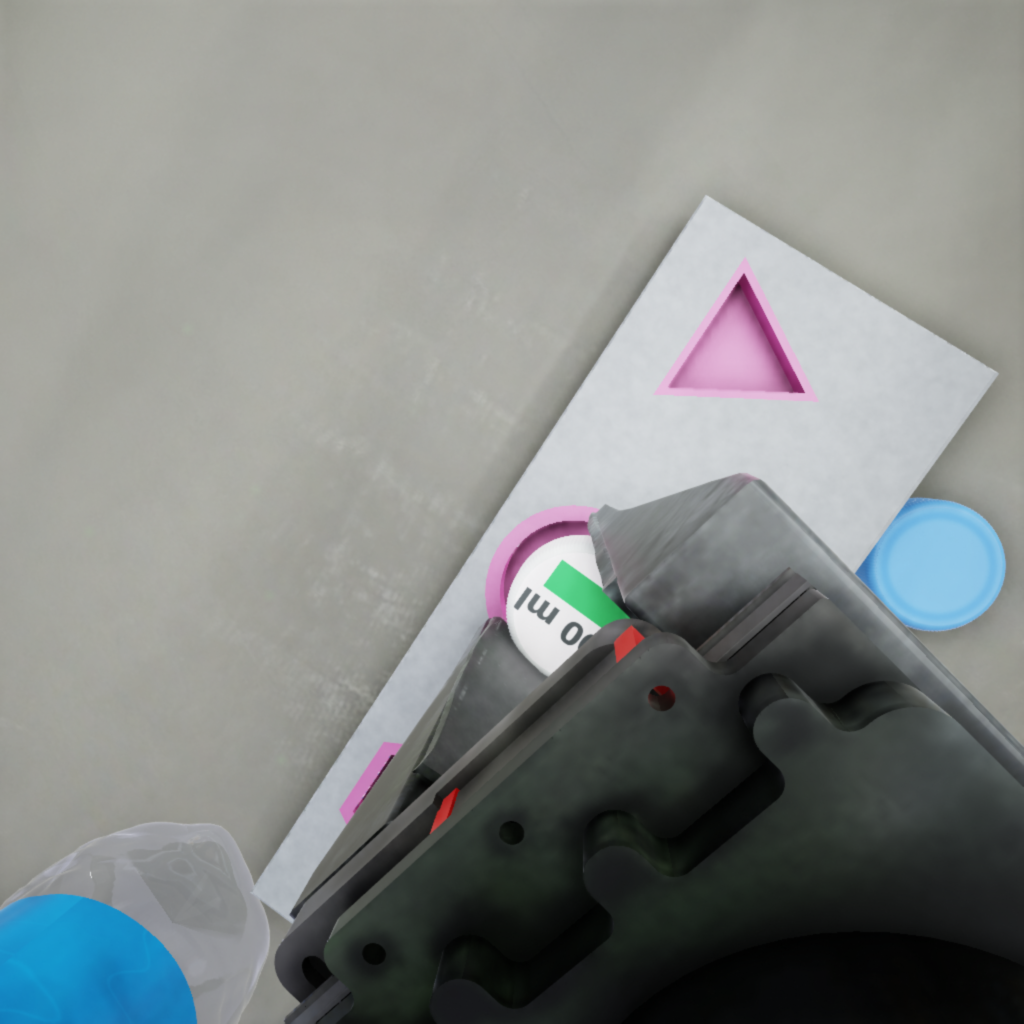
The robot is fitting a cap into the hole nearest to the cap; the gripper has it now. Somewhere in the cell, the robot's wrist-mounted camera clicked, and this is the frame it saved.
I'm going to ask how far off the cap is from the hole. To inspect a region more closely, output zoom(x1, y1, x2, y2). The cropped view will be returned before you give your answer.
zoom(410, 450, 710, 750)
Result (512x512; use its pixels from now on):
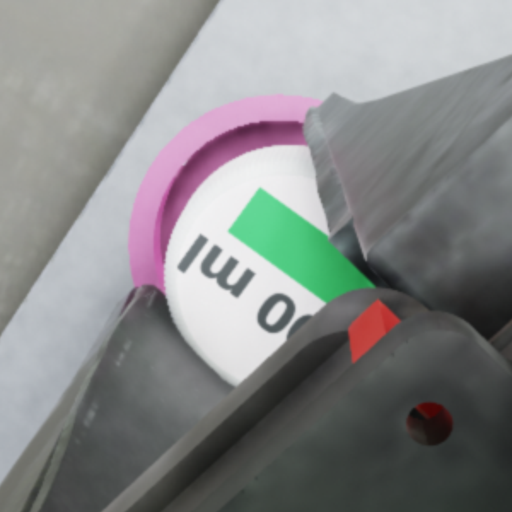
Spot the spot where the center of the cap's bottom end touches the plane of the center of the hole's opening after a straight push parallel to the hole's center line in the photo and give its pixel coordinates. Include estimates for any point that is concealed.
(293, 249)
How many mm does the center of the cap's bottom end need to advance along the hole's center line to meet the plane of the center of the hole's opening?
Hard to tell from nearly end-on: roughly 0 to 18 mm. A side view would settle it.
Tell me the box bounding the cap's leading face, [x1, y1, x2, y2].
[174, 144, 411, 377]
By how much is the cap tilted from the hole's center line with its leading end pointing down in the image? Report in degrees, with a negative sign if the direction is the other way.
-3.2
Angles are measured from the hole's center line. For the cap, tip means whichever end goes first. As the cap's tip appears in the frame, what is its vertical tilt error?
Tip tilted up
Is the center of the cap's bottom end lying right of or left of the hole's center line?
Right
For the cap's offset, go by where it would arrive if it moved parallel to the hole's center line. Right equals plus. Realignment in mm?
-2.0 mm
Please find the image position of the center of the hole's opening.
(279, 247)
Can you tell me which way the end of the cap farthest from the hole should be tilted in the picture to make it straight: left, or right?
Right
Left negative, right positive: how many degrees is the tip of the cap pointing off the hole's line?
1.9°
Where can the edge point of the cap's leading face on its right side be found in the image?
(412, 265)
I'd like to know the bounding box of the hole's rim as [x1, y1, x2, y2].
[153, 120, 408, 372]
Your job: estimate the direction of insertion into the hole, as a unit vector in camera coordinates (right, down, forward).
[0.12, -0.04, 0.99]
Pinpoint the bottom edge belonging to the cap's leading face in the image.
(291, 378)
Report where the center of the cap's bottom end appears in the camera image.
(291, 262)
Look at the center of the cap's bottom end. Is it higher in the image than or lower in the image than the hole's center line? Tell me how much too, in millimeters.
0.3 mm lower
